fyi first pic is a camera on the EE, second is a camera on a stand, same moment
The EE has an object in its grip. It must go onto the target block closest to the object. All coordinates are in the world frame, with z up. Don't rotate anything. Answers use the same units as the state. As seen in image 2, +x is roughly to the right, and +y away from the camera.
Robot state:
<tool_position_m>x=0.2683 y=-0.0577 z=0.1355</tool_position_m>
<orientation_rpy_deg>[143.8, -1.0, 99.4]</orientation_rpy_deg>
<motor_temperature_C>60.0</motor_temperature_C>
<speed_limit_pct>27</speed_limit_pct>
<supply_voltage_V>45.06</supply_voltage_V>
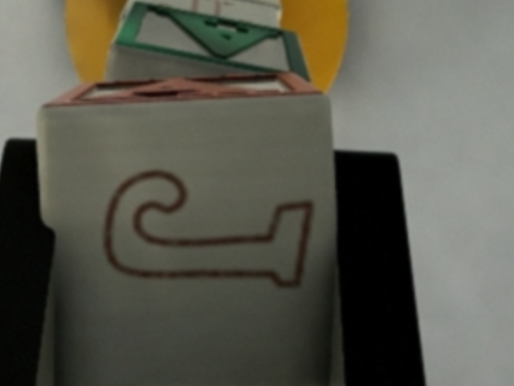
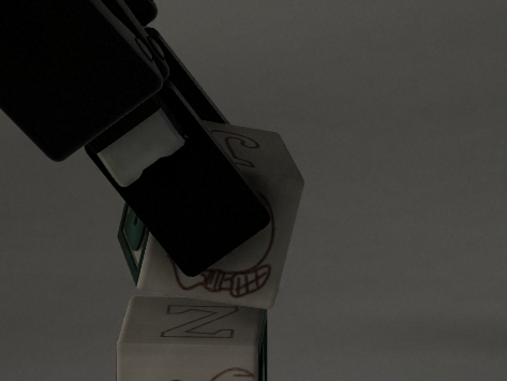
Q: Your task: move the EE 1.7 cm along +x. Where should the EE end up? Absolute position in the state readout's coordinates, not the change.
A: x=0.2853 y=-0.0577 z=0.1355
